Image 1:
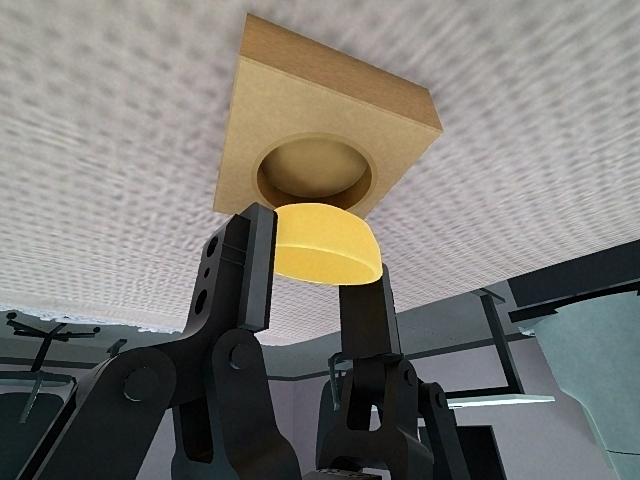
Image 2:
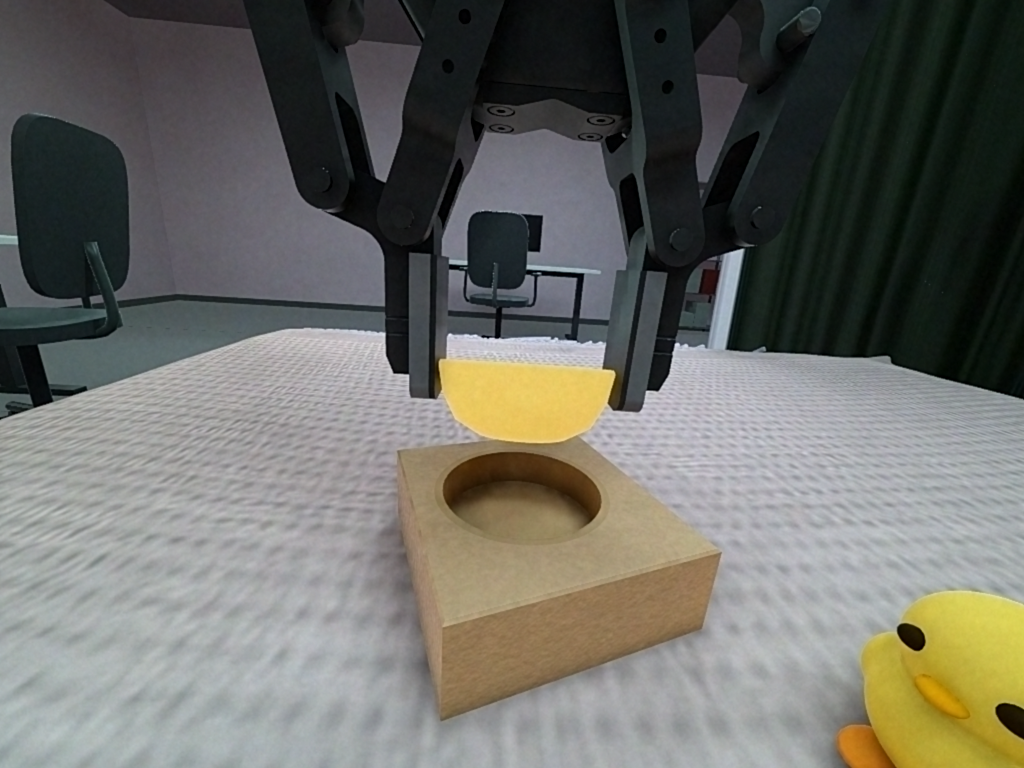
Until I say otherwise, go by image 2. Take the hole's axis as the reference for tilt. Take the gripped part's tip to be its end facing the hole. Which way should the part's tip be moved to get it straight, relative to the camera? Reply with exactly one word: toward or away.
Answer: away
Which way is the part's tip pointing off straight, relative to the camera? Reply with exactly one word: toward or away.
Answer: toward
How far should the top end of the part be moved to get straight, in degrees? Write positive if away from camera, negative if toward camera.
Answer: -15°
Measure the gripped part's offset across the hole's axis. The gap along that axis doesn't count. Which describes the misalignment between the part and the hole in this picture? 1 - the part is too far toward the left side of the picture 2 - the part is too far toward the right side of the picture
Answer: 1
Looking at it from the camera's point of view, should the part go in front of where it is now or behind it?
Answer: behind
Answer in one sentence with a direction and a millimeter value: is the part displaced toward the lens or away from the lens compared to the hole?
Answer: It is displaced 1.8 mm toward the lens.
